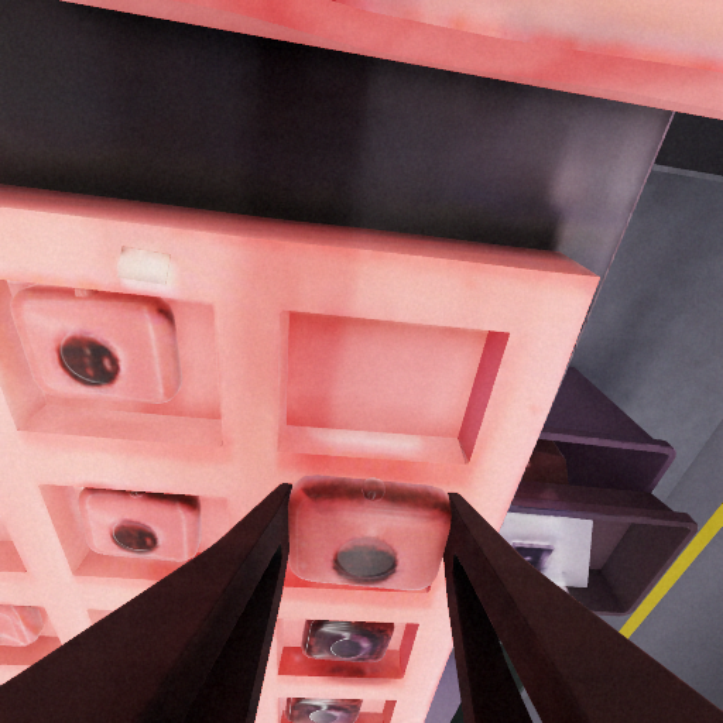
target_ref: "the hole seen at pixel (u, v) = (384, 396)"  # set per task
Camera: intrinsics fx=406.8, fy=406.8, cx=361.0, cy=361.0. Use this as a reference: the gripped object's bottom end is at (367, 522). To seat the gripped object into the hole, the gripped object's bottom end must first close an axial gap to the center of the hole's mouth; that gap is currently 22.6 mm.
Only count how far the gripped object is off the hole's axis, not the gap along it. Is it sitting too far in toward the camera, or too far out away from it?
Too far out away from it
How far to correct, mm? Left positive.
-7.7 mm
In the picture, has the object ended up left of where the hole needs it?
Yes
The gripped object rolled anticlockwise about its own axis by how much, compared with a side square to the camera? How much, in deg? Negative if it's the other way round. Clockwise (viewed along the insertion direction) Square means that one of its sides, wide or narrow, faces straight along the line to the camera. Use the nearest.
-4
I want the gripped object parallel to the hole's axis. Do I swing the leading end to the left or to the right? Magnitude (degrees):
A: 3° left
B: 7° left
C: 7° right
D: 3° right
A
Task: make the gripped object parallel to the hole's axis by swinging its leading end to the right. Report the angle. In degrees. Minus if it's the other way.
-3
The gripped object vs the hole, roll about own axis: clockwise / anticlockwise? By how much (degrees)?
Anticlockwise, 1°
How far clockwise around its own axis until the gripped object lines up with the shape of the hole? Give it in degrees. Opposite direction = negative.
1
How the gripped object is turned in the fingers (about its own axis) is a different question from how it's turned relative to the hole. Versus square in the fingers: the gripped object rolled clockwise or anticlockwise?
Clockwise
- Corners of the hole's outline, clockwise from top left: (278, 309), (511, 331), (468, 465), (276, 452)
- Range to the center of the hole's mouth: 11.9 cm
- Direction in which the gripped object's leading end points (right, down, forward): [0.04, -0.49, 0.87]
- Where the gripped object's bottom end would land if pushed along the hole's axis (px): (364, 464)
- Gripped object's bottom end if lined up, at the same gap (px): (391, 448)
